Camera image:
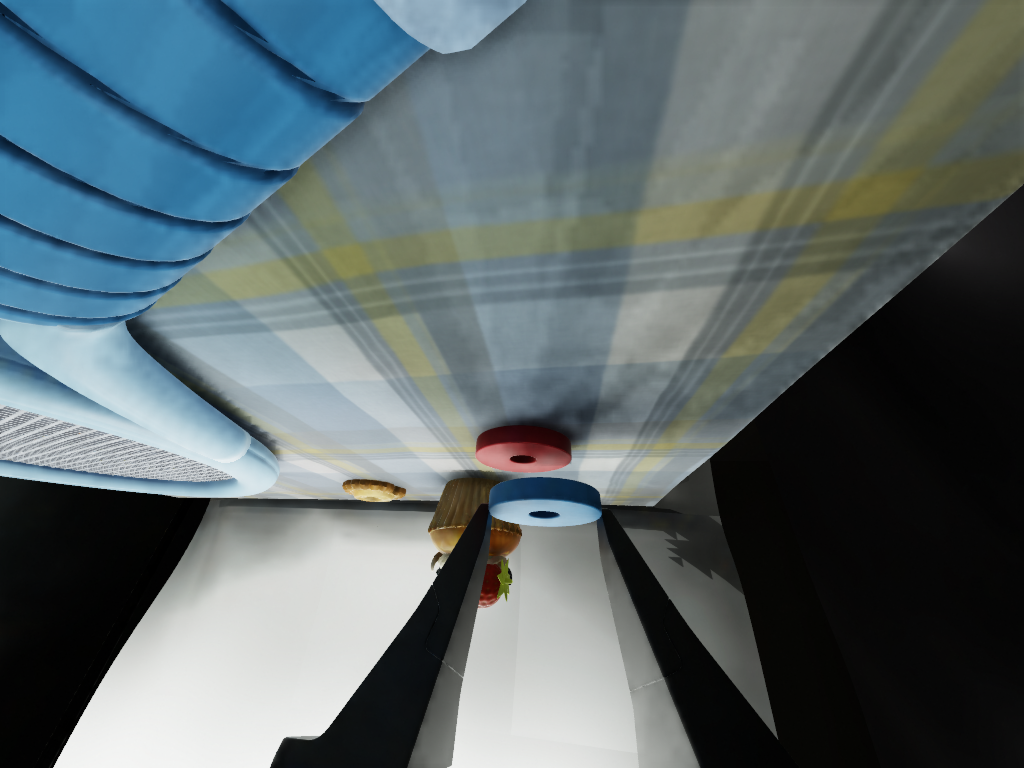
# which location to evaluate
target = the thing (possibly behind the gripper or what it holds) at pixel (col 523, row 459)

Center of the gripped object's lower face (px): (544, 494)
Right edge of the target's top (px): (572, 461)
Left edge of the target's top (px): (475, 458)
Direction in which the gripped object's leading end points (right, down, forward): [0.05, -0.82, 0.57]

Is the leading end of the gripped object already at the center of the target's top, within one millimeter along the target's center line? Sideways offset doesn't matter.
No
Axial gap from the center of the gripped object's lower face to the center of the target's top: 17 mm
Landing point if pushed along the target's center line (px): (543, 454)

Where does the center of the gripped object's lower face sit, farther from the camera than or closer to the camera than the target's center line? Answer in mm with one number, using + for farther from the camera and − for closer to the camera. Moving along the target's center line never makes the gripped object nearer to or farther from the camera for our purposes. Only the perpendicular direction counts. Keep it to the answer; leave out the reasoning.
-8

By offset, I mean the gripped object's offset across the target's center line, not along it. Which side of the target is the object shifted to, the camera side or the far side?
The camera side, 8 mm.

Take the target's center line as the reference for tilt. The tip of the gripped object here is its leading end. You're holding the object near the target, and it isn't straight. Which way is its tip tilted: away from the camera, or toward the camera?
away
